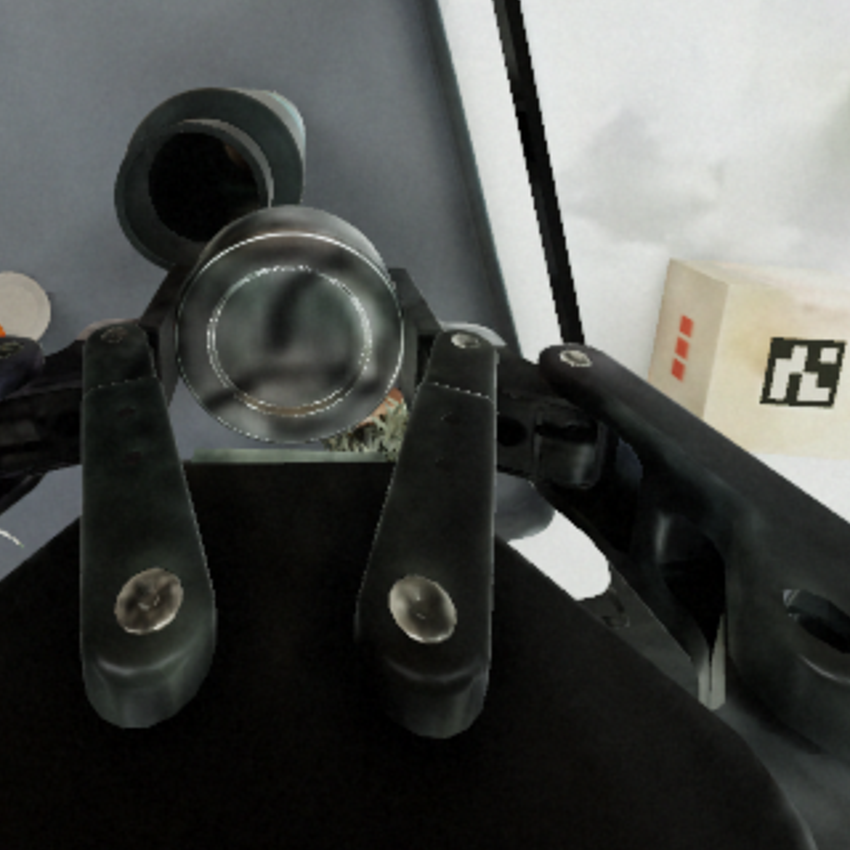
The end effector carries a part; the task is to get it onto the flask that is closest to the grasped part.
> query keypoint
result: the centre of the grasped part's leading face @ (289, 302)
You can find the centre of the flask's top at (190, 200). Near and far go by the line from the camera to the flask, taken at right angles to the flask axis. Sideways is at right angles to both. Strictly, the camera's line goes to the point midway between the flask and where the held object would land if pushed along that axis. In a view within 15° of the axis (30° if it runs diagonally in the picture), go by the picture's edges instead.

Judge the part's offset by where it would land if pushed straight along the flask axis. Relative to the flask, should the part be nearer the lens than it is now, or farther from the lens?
Nearer
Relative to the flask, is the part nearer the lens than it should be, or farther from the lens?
Farther
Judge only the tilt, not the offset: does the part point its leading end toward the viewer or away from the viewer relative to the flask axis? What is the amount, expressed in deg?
1 degree toward
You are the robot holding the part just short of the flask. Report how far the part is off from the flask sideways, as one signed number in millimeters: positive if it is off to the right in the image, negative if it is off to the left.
+39 mm
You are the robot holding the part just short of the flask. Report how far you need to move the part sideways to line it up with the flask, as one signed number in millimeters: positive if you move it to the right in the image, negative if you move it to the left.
-39 mm
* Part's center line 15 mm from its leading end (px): (289, 329)
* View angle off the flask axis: 18 degrees
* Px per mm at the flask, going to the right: 3.2
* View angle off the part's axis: 26 degrees
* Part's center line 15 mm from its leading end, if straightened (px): (287, 326)
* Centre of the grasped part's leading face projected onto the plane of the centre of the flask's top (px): (291, 279)
